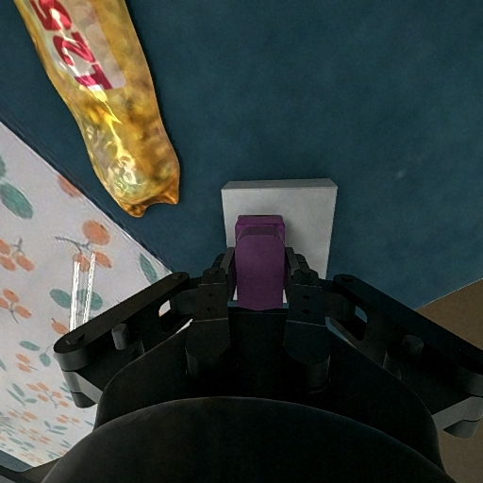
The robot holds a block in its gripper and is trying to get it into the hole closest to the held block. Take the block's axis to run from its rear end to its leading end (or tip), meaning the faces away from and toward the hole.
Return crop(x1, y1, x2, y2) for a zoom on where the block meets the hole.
crop(190, 180, 350, 340)
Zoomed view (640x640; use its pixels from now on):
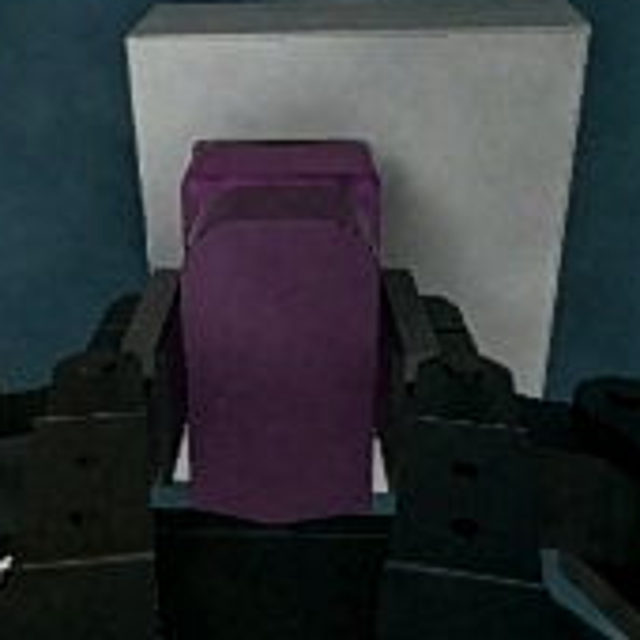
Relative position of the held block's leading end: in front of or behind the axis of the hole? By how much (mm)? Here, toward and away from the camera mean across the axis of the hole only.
0.0 mm
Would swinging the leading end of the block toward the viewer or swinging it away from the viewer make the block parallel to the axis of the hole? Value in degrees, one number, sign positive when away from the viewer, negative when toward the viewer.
-8
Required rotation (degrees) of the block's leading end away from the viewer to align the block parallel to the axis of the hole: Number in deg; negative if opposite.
-8
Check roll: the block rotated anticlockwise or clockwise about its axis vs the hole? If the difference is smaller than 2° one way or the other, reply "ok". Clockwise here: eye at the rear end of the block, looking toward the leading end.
ok
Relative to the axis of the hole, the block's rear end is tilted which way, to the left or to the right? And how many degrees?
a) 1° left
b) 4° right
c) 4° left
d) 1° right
b
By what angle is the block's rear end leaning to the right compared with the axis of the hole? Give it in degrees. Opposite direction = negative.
4
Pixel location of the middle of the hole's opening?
x=284, y=296
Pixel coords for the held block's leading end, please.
x=281, y=310
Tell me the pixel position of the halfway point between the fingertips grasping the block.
x=281, y=332
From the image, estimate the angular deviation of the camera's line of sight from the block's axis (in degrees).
24
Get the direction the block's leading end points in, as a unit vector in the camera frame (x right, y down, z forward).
[0.08, -0.33, 0.94]
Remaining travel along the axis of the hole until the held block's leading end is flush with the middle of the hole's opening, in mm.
5.2 mm
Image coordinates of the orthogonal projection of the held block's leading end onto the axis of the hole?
x=282, y=310
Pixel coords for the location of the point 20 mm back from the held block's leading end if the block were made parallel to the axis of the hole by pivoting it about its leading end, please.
x=270, y=371
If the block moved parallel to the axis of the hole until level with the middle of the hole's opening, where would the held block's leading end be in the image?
x=283, y=296
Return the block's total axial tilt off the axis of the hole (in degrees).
9
